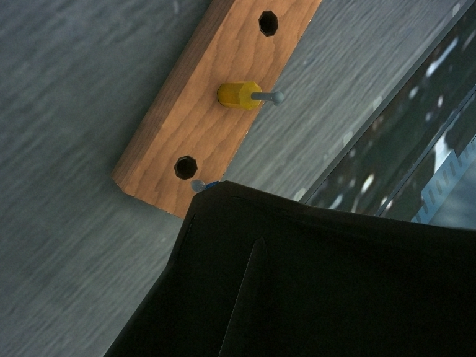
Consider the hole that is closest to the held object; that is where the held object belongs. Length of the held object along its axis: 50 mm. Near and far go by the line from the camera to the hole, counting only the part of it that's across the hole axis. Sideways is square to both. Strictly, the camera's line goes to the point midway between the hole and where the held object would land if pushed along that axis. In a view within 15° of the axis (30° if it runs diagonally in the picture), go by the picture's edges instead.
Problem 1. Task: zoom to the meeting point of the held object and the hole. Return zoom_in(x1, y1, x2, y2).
zoom_in(160, 130, 260, 230)
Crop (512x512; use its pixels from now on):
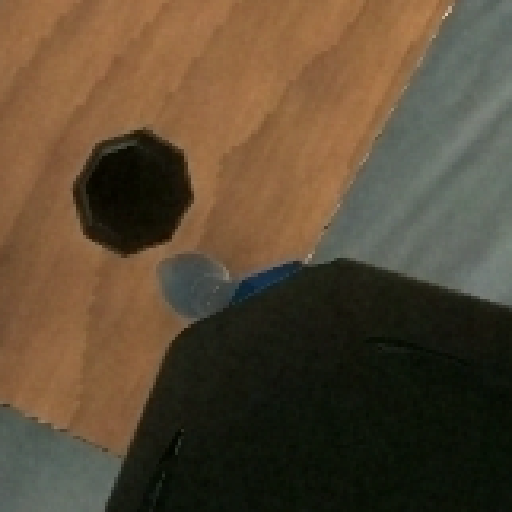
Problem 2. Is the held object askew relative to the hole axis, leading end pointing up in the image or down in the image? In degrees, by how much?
down, 1°
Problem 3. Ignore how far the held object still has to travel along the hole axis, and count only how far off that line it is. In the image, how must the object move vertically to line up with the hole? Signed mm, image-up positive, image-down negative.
+3.5 mm
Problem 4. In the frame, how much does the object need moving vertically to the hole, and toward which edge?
3.5 mm, toward the top edge
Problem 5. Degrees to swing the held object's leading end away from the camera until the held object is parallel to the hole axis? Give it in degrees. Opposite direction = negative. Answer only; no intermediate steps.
1
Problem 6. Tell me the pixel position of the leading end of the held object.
(165, 269)
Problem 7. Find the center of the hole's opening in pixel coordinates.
(133, 193)
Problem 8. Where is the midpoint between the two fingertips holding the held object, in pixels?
(425, 334)
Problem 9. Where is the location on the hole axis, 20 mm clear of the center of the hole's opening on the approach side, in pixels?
(254, 259)
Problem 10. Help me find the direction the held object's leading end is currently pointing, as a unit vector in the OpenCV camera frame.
[-0.53, -0.23, 0.82]
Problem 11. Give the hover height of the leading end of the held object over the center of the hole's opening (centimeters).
0.74 cm
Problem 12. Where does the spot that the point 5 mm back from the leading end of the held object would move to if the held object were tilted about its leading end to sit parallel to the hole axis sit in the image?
(195, 287)
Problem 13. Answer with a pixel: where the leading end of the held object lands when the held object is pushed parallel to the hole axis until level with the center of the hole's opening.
(125, 244)
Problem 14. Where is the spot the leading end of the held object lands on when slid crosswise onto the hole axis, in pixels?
(174, 215)
